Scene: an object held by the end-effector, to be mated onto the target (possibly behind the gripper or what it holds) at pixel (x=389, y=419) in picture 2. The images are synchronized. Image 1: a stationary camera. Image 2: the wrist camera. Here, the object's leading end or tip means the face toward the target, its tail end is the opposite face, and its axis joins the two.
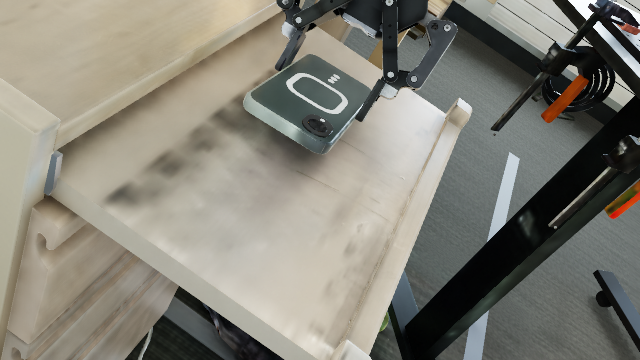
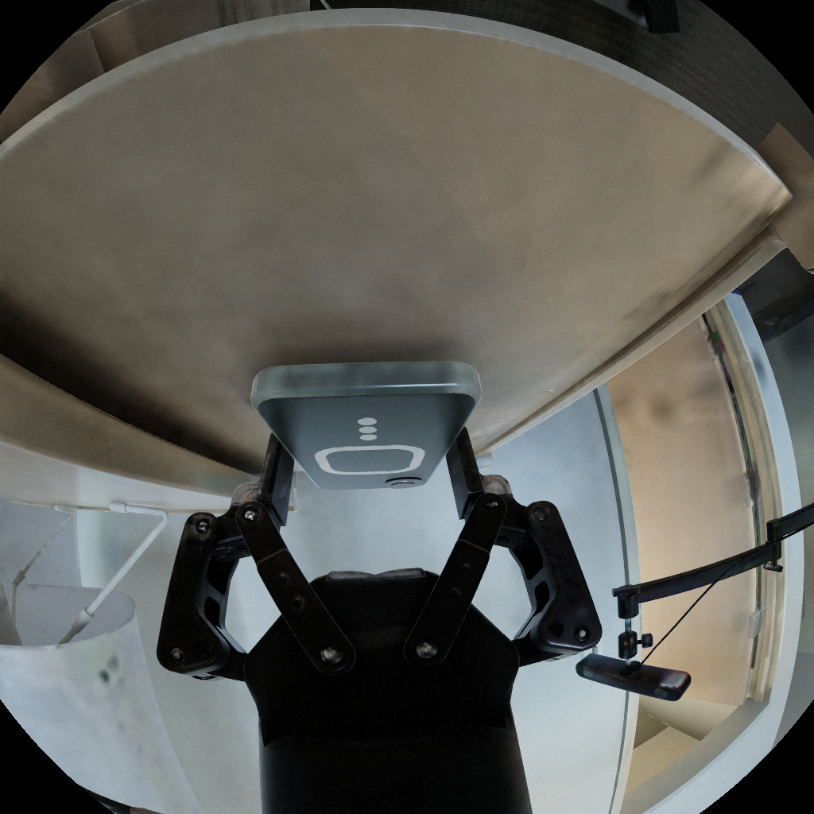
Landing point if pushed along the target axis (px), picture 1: (305, 116)
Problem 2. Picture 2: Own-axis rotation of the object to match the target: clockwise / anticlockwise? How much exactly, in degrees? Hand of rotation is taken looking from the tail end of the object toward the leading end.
0°
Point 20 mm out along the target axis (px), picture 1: (318, 117)
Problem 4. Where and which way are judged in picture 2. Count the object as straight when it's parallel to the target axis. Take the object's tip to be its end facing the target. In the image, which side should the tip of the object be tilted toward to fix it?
Left
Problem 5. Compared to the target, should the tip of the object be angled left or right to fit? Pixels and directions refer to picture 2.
Left.
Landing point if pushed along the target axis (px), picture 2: (366, 410)
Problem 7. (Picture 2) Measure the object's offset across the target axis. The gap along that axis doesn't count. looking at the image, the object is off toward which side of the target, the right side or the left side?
the left side
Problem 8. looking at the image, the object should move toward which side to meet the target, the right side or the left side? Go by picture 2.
the right side
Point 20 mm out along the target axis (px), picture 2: (393, 455)
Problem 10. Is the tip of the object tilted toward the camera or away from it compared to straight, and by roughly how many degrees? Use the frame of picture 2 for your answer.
Away from the camera, 7°
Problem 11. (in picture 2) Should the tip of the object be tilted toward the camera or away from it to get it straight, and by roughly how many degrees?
Toward the camera, 7°
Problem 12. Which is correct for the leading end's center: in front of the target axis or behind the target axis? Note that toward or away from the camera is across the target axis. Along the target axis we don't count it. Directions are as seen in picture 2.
In front
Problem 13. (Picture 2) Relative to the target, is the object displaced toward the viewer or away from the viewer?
Toward the viewer
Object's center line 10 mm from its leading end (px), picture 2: (370, 459)
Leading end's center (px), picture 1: (312, 103)
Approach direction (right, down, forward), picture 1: [-0.44, 0.66, 0.61]
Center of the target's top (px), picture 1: (307, 135)
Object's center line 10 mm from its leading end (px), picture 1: (317, 93)
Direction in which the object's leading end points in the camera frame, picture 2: [-0.07, -0.91, 0.41]
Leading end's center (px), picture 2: (369, 440)
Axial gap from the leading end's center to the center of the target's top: 15.1 mm
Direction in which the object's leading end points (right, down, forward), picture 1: [-0.42, 0.74, 0.52]
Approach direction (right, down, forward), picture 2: [-0.12, -0.95, 0.29]
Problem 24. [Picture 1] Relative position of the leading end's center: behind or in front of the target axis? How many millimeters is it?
Behind, 22.3 mm
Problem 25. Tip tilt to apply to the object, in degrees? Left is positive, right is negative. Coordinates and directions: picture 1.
+3°
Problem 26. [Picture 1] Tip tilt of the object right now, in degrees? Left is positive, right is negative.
-3°
